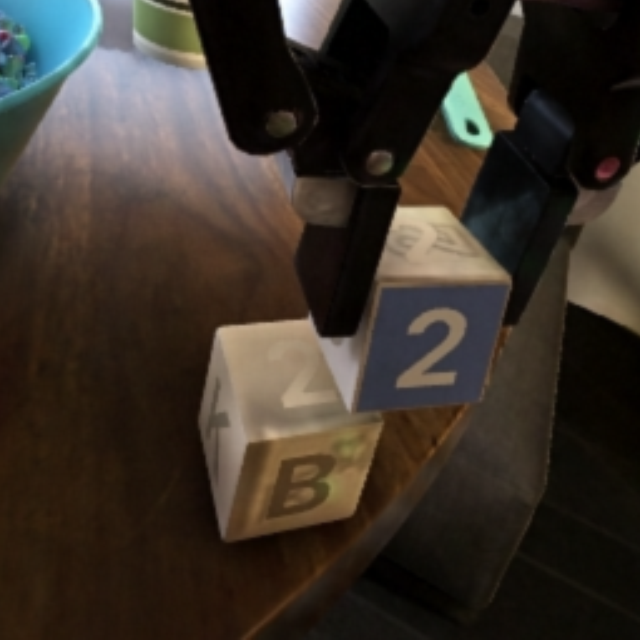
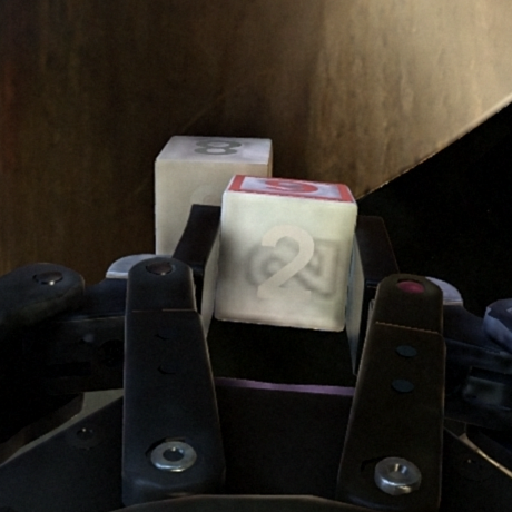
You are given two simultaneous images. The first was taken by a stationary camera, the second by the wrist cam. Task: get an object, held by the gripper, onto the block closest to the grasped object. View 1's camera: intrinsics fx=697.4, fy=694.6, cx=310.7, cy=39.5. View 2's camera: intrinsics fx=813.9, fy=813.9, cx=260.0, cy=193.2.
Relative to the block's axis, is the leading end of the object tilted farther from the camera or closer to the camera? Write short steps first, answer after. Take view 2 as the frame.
Leading end at (285, 236)
20 mm back along its center line: (284, 253)
If it were straight, that would be at (283, 264)
The difference has a component of 11.0 px closer to the camera
At about 4.04 px/mm, that's 11.0 / 4.04 = 2.7 mm
Its back end leans asin(2.7 / 20) = 8° that way, so its leading end points farther from the camera
Final answer: farther
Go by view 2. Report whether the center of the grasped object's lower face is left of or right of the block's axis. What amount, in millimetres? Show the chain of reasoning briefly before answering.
Leading end at (285, 236), block at (211, 216)
Gap along the axis ≈ 4.0 mm
Pushed straight on, it lands at (285, 231)
Its miss has a component of 76.0 px right
Scale that way ≈ 3.83 px/mm
Offset = 76.0 / 3.83 = 19.8 mm
Final answer: right, 19.8 mm
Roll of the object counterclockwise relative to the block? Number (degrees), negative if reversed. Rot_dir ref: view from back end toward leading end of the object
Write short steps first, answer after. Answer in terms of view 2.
Across its leading end, its midline runs from (227, 230) to (342, 241)
Matched to the block, that would run from (227, 234) to (343, 238)
So it's rolled about 4° clockwise
Final answer: -4
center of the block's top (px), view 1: (297, 370)
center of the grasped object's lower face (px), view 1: (389, 359)
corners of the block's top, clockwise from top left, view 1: (215, 324), (336, 313), (386, 421), (246, 443)
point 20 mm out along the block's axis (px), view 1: (316, 297)
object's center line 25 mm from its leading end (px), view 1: (411, 257)
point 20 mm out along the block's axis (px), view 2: (202, 241)
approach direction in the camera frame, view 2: [0.05, -0.28, 0.96]
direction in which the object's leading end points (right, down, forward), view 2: [0.04, -0.15, 0.99]
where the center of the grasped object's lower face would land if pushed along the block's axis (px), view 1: (385, 373)
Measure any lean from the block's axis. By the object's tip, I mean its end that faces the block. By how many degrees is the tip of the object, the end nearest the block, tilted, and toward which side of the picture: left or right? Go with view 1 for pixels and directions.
4° to the right
